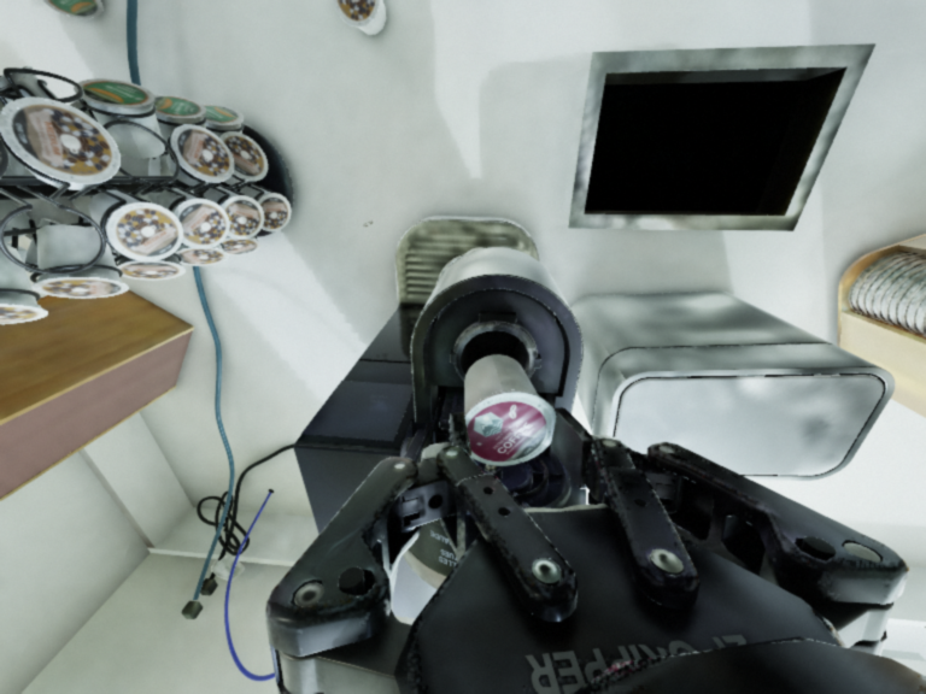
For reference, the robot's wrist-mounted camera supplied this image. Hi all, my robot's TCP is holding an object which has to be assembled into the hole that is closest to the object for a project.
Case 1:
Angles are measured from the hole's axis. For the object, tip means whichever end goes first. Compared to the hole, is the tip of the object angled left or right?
Left.
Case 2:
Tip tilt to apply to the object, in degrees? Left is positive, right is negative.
-9°
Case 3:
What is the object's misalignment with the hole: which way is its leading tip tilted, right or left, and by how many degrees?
Left, 9 degrees
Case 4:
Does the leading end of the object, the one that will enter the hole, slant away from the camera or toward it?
toward
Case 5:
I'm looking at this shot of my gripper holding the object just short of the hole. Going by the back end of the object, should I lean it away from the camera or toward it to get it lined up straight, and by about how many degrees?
Toward the camera, 3°
